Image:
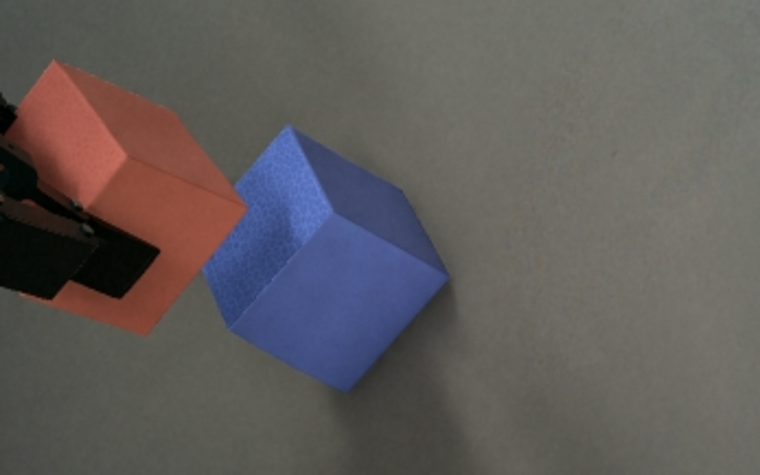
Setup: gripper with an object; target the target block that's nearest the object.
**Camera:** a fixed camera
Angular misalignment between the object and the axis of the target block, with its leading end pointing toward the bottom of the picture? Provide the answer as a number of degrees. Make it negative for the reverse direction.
-5
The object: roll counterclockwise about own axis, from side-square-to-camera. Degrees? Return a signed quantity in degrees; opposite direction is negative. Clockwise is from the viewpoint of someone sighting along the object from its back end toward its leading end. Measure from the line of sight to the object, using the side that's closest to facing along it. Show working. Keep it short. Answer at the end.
Across its leading end, its midline runs from (110, 290) to (212, 158)
Square to the camera, that would run from (128, 304) to (194, 145)
So it's rolled about 22° clockwise
Answer: -22
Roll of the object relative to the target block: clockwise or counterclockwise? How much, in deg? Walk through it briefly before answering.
Across its leading end, its midline runs from (110, 290) to (212, 158)
Matched to the target block, that would run from (108, 286) to (214, 162)
So it's rolled about 4° counterclockwise
Answer: Counterclockwise, 4 degrees
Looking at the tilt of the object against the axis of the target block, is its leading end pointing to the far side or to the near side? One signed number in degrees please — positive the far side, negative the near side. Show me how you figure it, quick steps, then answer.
If it were straight, the object would be seen about 59° from end-on
It's seen about 49° from end-on
Its back end leans 59 - 49 = 10° to the near side, so its leading end points to the far side
Answer: 10
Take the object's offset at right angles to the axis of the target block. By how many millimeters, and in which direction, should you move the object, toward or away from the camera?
13.6 mm away from the camera
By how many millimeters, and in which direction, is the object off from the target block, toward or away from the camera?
13.6 mm toward the camera
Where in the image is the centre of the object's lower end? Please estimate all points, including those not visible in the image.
(161, 224)
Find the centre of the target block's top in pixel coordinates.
(257, 224)
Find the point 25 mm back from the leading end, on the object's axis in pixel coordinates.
(110, 204)
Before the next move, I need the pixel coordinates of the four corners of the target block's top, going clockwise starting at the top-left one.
(287, 121), (332, 210), (226, 331), (186, 238)
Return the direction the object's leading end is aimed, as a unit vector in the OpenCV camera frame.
[0.60, 0.31, 0.74]
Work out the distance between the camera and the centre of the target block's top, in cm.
103.6 cm
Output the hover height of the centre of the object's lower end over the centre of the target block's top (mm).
43.7 mm
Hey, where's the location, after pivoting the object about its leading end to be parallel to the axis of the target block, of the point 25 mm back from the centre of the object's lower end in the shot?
(106, 195)
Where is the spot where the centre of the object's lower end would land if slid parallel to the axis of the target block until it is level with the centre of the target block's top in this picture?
(252, 274)
